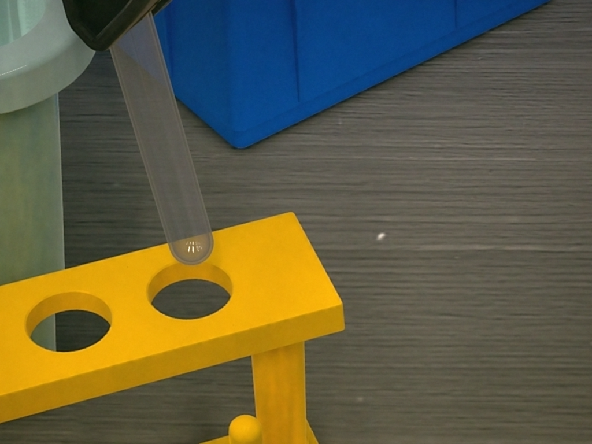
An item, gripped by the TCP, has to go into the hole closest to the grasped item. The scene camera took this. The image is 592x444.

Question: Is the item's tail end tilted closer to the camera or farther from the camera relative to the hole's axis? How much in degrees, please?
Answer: farther, 9 degrees

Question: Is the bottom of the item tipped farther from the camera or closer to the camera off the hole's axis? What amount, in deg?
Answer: closer, 9 degrees

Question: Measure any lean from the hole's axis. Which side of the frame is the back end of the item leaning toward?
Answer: Left

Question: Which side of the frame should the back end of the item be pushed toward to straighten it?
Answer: Right

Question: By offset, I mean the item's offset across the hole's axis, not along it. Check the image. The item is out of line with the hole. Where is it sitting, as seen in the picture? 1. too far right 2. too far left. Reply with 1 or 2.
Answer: 1

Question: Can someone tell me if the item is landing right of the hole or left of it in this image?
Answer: It's landing right of it.

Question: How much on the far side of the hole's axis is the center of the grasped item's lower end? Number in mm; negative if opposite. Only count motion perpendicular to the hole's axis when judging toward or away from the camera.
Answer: 5.1
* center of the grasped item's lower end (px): (196, 261)
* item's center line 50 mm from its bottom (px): (148, 93)
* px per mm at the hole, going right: 3.9
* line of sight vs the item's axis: 57 degrees
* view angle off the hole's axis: 47 degrees
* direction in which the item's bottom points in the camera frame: [0.21, 0.82, 0.53]
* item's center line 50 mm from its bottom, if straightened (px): (183, 107)
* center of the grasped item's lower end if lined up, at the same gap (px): (188, 275)
